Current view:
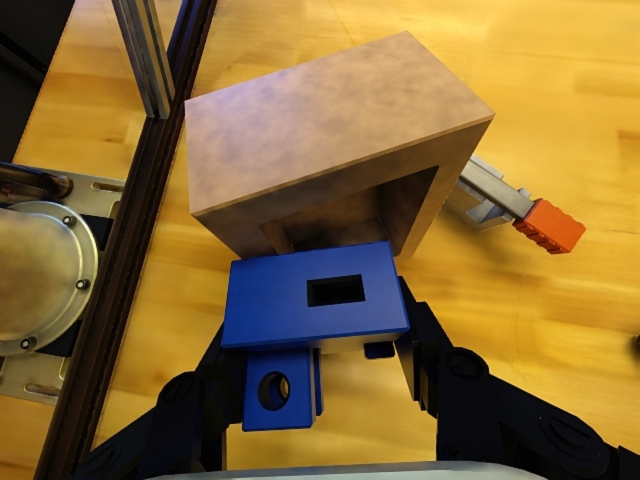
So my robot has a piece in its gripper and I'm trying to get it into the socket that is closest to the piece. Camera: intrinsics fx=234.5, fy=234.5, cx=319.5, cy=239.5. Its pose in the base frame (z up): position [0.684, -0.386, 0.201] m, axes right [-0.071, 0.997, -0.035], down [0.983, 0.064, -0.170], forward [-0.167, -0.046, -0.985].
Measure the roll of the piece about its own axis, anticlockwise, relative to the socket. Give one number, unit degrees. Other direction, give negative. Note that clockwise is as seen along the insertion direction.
1

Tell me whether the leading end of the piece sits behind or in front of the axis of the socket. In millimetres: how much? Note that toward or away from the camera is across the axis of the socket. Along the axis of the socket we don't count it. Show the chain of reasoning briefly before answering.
Leading end at x=321, y=282, socket at x=350, y=245
Gap along the axis ≈ 9.1 mm
Pushed straight in, it lands at x=316, y=266
Its miss has a component of 8.6 px away from the viewer
Scale that way ≈ 0.74 px/mm
Offset = 8.6 / 0.74 = 11.6 mm
So: behind, 11.6 mm

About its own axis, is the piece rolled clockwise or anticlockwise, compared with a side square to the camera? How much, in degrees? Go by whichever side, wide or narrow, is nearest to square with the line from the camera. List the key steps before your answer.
Across its leading end, its midline runs from x=264, y=288 to x=380, y=275
Square to the camera, that would run from x=262, y=286 to x=379, y=277
So it's rolled about 7° anticlockwise
So: anticlockwise, 7°

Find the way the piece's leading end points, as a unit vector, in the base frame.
[-0.93, -0.15, -0.33]

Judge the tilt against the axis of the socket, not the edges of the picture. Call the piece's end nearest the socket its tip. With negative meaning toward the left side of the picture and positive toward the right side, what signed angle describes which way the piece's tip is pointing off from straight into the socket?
+13°

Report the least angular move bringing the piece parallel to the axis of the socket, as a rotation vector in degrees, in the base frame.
[-4, 1, 12]

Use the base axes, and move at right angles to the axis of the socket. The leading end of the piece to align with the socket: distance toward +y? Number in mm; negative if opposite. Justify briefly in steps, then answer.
Move to the right ≈ 20.6 mm, along [-0.40, 0.92, 0.05]
Move away from the viewer ≈ -11.7 mm, along [0.25, 0.16, -0.95]
y: 20.6 × 0.92 + -11.7 × 0.16 = 17.1 mm
So: 17.1

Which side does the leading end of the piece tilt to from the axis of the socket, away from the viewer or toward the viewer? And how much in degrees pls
away, 3°

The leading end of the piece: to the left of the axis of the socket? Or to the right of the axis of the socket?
left

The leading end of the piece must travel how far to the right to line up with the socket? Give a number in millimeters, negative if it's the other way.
20.6

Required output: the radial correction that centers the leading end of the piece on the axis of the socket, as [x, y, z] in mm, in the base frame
[-11.2, 16.9, 12.3]

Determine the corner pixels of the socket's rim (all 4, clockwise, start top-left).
x=256, y=225, x=440, y=164, x=399, y=255, x=303, y=288

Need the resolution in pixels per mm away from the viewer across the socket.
0.8

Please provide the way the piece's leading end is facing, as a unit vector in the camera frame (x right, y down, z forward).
[-0.07, -0.87, 0.49]

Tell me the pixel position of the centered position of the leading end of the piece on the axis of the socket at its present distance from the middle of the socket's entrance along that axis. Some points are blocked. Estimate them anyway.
x=357, y=261

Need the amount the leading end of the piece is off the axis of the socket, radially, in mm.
23.7 mm
